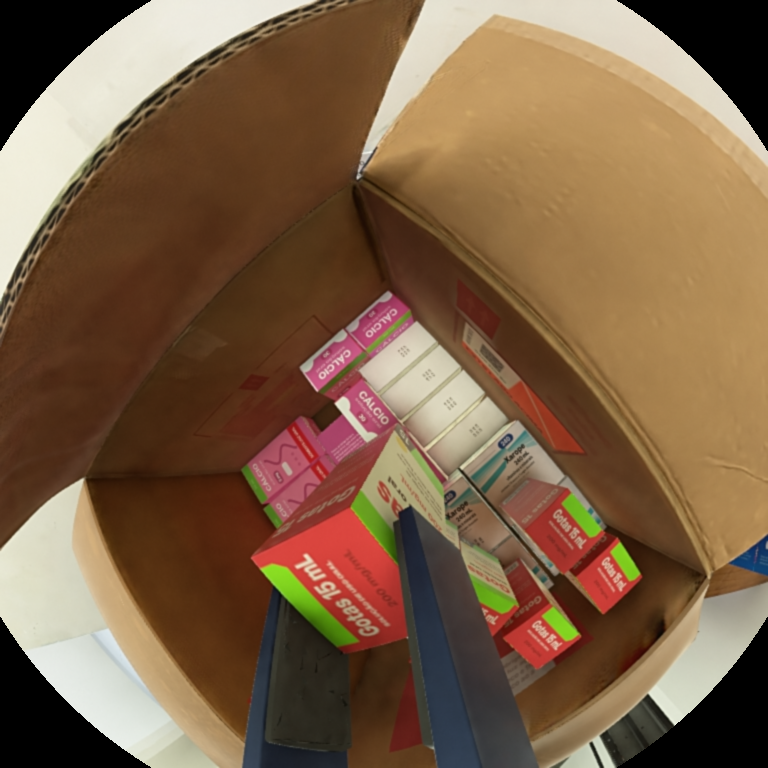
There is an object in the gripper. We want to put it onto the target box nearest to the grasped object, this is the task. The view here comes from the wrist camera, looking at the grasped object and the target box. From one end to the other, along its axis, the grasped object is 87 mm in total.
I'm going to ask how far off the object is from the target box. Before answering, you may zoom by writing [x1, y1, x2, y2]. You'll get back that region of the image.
[240, 280, 560, 600]
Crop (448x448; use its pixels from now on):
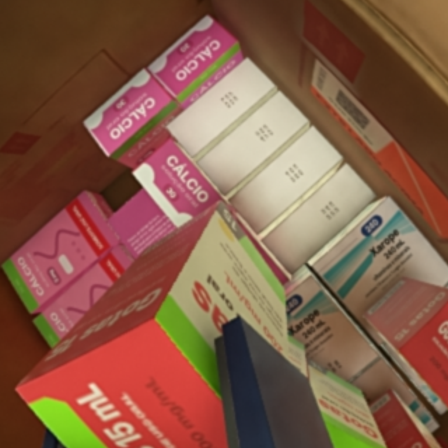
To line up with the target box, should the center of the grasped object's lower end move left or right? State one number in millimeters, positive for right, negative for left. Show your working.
Leading end at x=214, y=270, target box at x=239, y=263
Gap along the axis ≈ 114.8 mm
Pushed straight on, it lands at x=247, y=258
Its miss has a component of 7.8 px right
Scale that way ≈ 1.63 px/mm
Offset = 7.8 / 1.63 = 4.8 mm
Answer: -4.8
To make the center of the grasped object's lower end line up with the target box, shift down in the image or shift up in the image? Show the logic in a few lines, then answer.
Leading end at x=214, y=270, target box at x=239, y=263
Gap along the axis ≈ 114.8 mm
Pushed straight on, it lands at x=247, y=258
Its miss has a component of 4.8 px up in the image
Scale that way ≈ 1.63 px/mm
Offset = 4.8 / 1.63 = 2.9 mm
Answer: down
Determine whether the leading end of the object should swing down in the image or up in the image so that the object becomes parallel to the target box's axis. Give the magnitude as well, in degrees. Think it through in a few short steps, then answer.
Leading end at x=214, y=270
50 mm back along its center line: x=188, y=340
If it were straight, that would be at x=177, y=282
The difference has a component of 59.7 px down in the image
At about 4.05 px/mm, that's 59.7 / 4.05 = 14.7 mm
Its rear end leans asin(14.7 / 50) = 17° that way, so its leading end points up in the image
Answer: 17 deg down
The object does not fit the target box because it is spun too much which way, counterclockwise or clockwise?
clockwise
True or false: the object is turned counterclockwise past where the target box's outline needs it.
False
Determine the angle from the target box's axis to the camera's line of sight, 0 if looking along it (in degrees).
7
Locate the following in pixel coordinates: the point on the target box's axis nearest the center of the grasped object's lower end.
x=201, y=278
